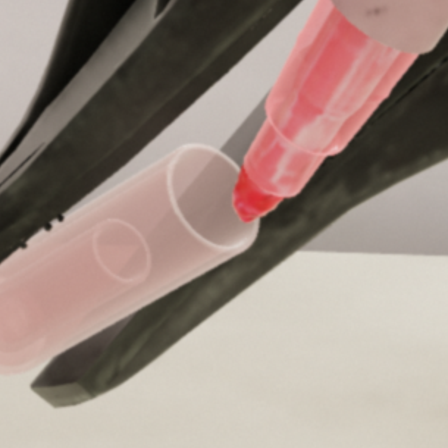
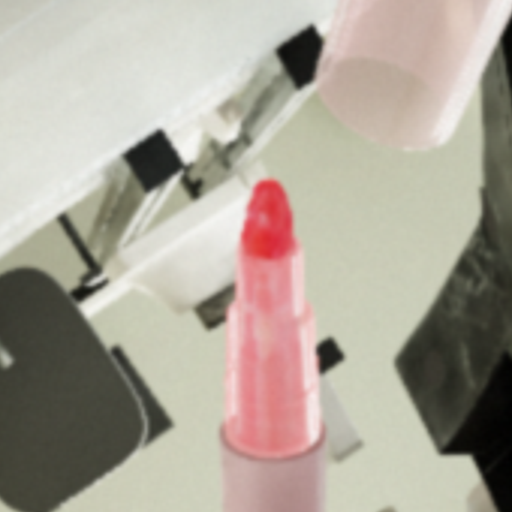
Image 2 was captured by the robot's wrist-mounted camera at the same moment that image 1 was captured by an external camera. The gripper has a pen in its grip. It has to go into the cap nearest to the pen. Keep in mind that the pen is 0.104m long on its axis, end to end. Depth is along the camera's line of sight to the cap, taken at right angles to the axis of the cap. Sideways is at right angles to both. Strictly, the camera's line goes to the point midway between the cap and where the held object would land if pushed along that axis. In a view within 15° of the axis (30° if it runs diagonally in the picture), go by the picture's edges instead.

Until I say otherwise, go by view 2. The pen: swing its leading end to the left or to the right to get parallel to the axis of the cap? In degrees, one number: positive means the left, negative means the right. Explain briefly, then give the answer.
Leading end at [269, 179]
30 mm back along its center line: [274, 460]
If it were straight, that would be at [198, 402]
The difference has a component of 90.6 px to the right
At about 9.36 px/mm, that's 90.6 / 9.36 = 9.7 mm
Its tail end leans asin(9.7 / 30) = 19° that way, so its leading end points to the left
So: -19
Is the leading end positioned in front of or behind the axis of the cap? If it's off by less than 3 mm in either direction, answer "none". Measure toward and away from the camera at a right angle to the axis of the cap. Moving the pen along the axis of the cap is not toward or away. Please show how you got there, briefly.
View 2: leading end at [269, 179], cap at [386, 99]
View 1: leading end at [240, 217], cap at [214, 198]
Let g be the gap along the axis, d the offset away from view 2's camera, and s the offset to the right in view 2
s ≈ -7.0 mm
In view 2 it looks 9.6 mm out along the axis: 0.85 g - 0.52 d - 0.02 s = 9.6
In view 1 it looks 1.2 mm out along the axis: 0.75 g + 0.52 d + 0.42 s = 1.2
Solving: g = 8.5 mm, d = -4.3 mm
So: in front
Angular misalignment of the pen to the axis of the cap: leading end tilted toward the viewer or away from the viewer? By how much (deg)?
12° away
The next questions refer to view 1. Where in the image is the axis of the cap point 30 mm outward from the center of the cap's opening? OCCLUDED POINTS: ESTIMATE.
[426, 75]
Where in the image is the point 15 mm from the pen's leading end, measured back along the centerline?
[314, 104]
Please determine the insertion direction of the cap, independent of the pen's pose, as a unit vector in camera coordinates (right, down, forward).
[-0.77, 0.32, 0.55]
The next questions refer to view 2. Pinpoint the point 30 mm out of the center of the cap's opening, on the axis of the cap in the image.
[288, 345]
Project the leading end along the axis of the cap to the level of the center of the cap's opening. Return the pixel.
[296, 94]
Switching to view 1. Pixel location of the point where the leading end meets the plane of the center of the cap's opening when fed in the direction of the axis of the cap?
[184, 248]
